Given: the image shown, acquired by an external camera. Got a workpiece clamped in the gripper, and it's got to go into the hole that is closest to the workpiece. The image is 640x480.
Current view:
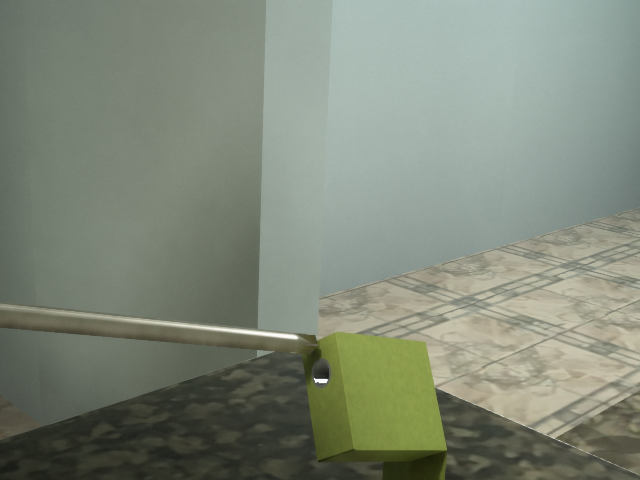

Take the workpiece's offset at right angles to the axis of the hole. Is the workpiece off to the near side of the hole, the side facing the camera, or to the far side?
far
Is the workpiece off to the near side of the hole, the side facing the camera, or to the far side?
far
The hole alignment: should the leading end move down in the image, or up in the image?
Down
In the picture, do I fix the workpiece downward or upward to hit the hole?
Fix it downward in the picture.
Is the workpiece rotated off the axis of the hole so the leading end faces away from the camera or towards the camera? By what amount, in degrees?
1 degree away
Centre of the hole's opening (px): (321, 373)
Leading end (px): (315, 344)
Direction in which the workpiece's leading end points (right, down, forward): [0.74, 0.15, 0.66]
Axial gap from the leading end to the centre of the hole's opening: 0.8 mm
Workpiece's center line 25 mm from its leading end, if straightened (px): (245, 337)
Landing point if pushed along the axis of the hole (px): (317, 345)
